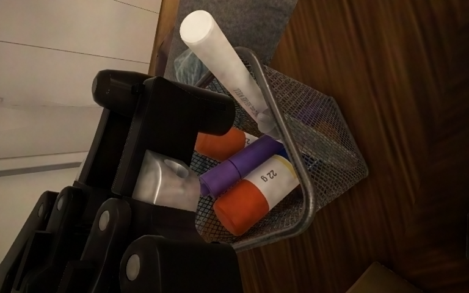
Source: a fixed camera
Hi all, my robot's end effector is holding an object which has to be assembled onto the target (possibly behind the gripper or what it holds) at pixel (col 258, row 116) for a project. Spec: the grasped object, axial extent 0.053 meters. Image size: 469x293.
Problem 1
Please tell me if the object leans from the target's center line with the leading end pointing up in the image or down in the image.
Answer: down

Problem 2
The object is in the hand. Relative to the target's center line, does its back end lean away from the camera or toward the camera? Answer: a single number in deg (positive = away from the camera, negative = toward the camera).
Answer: 1
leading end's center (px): [221, 115]
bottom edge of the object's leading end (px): [218, 136]
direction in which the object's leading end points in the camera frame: [0.73, 0.10, 0.67]

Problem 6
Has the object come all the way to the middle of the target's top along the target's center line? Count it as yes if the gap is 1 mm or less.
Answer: no
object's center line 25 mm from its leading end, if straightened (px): [171, 114]
